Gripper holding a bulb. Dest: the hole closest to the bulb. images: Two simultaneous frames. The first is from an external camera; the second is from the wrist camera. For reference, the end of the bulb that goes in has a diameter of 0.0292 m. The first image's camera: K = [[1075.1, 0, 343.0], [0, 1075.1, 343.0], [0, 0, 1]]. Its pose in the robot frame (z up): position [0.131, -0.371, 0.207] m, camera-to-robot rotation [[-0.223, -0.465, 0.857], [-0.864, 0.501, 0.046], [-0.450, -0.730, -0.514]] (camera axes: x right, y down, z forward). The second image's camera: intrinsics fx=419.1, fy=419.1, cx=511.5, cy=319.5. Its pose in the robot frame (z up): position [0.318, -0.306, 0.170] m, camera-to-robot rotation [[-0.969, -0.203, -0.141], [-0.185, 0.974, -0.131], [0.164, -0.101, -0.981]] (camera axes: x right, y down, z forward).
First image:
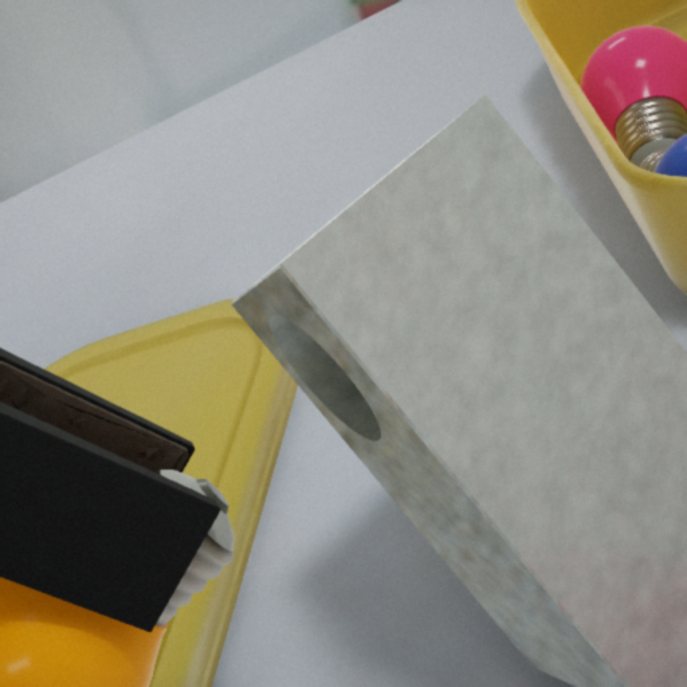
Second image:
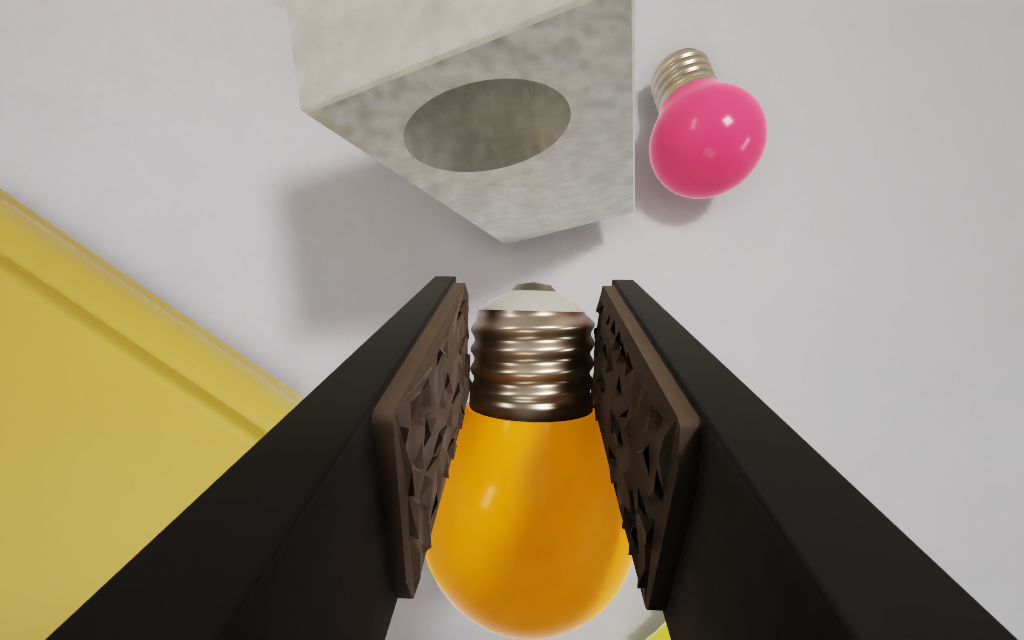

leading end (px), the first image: (219, 490)
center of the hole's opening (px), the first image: (324, 379)
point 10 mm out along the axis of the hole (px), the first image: (288, 410)
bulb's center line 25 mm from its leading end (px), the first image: (123, 576)
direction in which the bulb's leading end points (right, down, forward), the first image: [0.74, -0.67, 0.05]
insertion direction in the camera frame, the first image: [0.73, -0.63, 0.26]
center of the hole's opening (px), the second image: (488, 134)
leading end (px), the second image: (533, 282)
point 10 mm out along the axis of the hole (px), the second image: (496, 181)
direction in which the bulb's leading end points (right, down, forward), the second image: [0.02, -1.00, -0.02]
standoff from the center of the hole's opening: 31.3 mm
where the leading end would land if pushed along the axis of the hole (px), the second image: (507, 134)
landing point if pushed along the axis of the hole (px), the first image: (335, 387)
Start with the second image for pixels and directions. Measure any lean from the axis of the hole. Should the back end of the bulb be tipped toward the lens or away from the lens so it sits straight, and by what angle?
Toward the lens, 5°
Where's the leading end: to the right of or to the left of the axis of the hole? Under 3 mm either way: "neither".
right
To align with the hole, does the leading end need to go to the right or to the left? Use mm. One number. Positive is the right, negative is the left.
-3.8
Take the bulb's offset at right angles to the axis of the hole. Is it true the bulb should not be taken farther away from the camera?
Yes
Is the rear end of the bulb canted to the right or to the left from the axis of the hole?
left
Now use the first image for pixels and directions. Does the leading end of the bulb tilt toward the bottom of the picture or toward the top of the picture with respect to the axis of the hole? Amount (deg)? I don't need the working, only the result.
1° up
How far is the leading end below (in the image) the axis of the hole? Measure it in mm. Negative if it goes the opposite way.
+2.8
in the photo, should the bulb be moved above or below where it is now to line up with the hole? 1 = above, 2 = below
1
